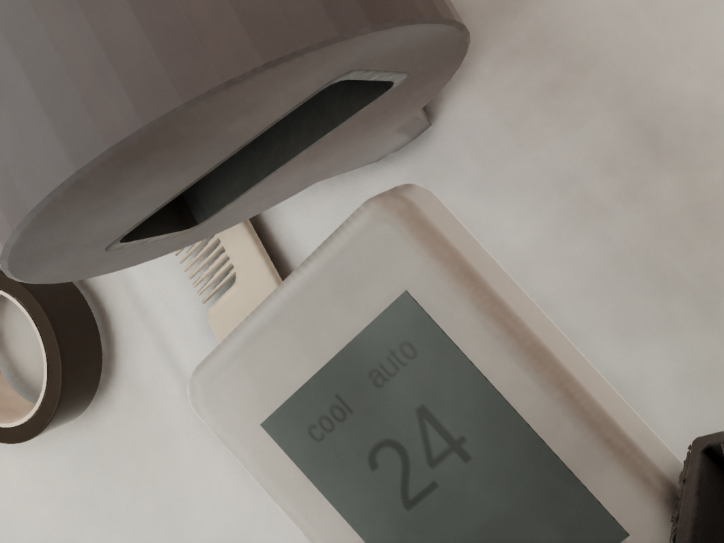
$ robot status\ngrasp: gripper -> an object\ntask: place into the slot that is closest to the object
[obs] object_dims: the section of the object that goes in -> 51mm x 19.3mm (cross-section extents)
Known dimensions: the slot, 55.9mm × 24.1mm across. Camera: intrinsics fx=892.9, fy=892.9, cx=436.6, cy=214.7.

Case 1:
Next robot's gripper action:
Tilt the object's rear end 13° left, pivoting on its leading end. Turn it 7° counterclockwise, as seen from its rear end. Move the object 3.6 mm right and 14.7 mm away from the camera. Then push it straight in.

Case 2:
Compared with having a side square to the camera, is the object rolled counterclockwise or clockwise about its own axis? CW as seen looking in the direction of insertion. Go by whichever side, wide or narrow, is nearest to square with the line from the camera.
counterclockwise

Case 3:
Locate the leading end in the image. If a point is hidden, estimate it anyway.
(293, 277)

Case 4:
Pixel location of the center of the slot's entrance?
(255, 163)

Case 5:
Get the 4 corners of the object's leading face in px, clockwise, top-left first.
(175, 383), (375, 188), (407, 175), (226, 350)

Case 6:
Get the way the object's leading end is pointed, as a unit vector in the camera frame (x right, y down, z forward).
[-0.68, -0.74, 0.04]

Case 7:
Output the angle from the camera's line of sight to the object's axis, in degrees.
84

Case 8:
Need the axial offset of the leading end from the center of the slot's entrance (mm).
23.3

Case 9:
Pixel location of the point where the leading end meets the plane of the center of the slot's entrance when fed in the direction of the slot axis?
(226, 154)
